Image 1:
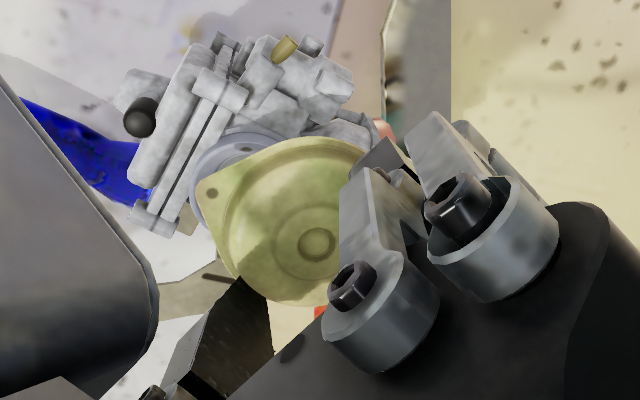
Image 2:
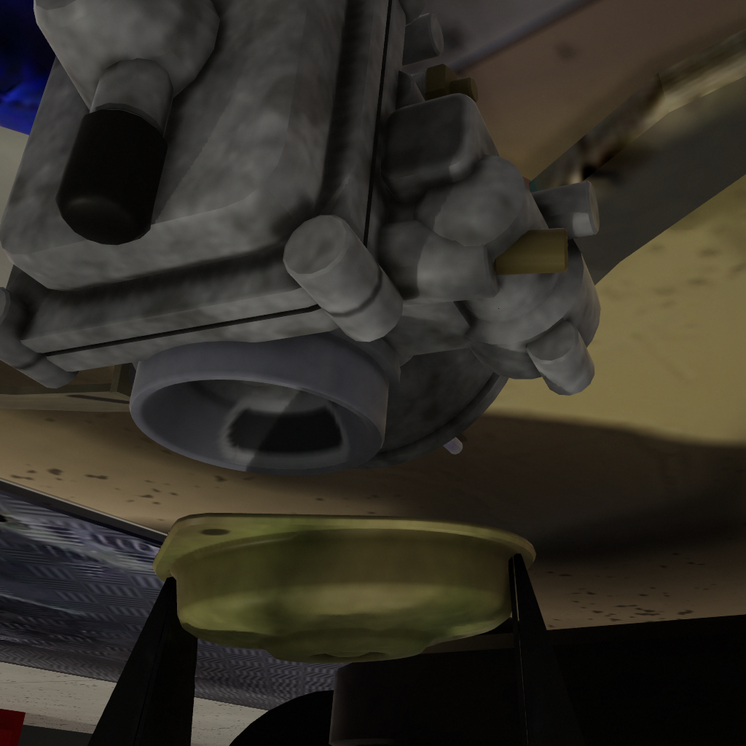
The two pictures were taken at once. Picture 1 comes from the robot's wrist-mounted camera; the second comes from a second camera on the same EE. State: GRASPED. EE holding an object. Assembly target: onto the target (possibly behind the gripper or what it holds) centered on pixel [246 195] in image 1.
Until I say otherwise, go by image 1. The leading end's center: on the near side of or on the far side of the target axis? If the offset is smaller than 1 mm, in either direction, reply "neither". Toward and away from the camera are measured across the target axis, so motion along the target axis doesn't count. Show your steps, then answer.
Image 1: leading end at (309, 224), target at (246, 195)
Image 2: leading end at (345, 564), target at (257, 432)
Let g be the gap along the axis, d the offset away from image 1's camera, and s the offset to the right in image 1
s ≈ 17.9 mm
In image 1 it looks 6.6 mm out along the axis: 0.45 g + 0.89 d - 0.1 s = 6.6
In image 2 it looks 16.5 mm out along the axis: 0.93 g + 0.33 d + 0.17 s = 16.5
Solving: g = 13.6 mm, d = 2.6 mm
Answer: far side
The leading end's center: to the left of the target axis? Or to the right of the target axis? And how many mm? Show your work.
Leading end at (309, 224), target at (246, 195)
Gap along the axis ≈ 13.7 mm
Pushed straight on, it lands at (306, 202)
Its miss has a component of 60.2 px right
Scale that way ≈ 3.36 px/mm
Offset = 60.2 / 3.36 = 17.9 mm
Answer: right, 17.9 mm
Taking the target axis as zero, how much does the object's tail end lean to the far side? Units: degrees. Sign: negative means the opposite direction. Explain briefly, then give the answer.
Leading end at (309, 224)
10 mm back along its center line: (315, 241)
If it were straight, that would be at (311, 243)
The difference has a component of 1.2 px to the near side
At about 3.25 px/mm, that's 1.2 / 3.25 = 0.4 mm
Its tail end leans asin(0.4 / 10) = 2° that way, so its leading end points to the far side
Answer: -2
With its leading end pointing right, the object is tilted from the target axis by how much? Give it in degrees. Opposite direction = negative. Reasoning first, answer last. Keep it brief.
Leading end at (309, 224)
10 mm back along its center line: (315, 241)
If it were straight, that would be at (311, 243)
The difference has a component of 4.4 px right
At about 3.76 px/mm, that's 4.4 / 3.76 = 1.2 mm
Its tail end leans asin(1.2 / 10) = 7° that way, so its leading end points left
Answer: -7
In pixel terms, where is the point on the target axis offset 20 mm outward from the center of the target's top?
(243, 228)
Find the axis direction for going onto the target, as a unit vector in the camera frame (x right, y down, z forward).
[-0.06, -0.45, 0.89]
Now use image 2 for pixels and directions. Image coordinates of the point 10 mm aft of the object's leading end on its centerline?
(347, 638)
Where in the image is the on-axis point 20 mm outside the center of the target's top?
(234, 580)
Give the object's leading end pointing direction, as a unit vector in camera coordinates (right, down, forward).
[-0.04, -0.91, 0.41]
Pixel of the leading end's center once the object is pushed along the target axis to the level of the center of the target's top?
(354, 471)
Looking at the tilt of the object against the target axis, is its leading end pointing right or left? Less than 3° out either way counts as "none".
left
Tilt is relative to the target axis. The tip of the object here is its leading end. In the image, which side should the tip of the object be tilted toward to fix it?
Right
